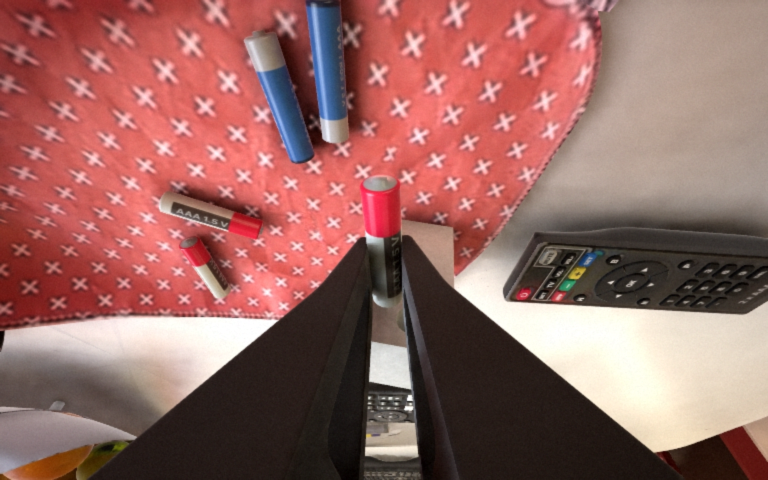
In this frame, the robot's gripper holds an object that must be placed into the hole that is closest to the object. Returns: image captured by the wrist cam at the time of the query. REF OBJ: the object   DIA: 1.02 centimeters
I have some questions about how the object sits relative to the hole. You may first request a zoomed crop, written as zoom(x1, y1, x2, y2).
zoom(290, 210, 450, 370)
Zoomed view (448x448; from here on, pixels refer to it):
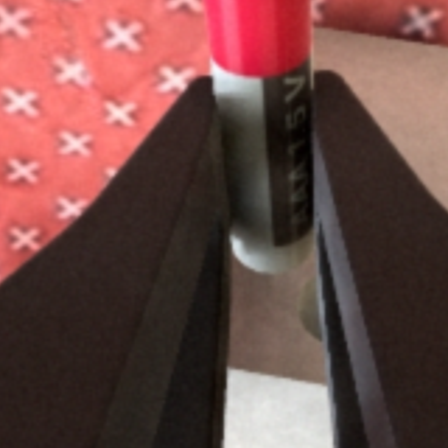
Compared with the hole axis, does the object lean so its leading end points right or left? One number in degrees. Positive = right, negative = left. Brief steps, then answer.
Leading end at [274, 242]
30 mm back along its center line: [260, 42]
If it were straight, that would be at [301, 59]
The difference has a component of 44.4 px left
At about 10.17 px/mm, that's 44.4 / 10.17 = 4.4 mm
Its tail end leans asin(4.4 / 30) = 8° that way, so its leading end points right
Answer: +8
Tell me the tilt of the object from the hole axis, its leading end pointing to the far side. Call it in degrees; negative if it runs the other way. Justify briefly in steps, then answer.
Leading end at [274, 242]
30 mm back along its center line: [260, 42]
If it were straight, that would be at [301, 59]
The difference has a component of 11.7 px to the far side
At about 6.8 px/mm, that's 11.7 / 6.8 = 1.7 mm
Its tail end leans asin(1.7 / 30) = 3° that way, so its leading end points to the near side
Answer: -3
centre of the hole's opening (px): [340, 308]
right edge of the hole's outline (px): [382, 317]
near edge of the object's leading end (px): [265, 276]
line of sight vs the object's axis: 41°
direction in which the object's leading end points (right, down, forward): [0.05, 0.78, 0.63]
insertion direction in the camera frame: [-0.08, 0.72, 0.69]
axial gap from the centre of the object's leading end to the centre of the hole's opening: 12.1 mm
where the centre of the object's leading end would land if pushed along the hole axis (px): [266, 297]
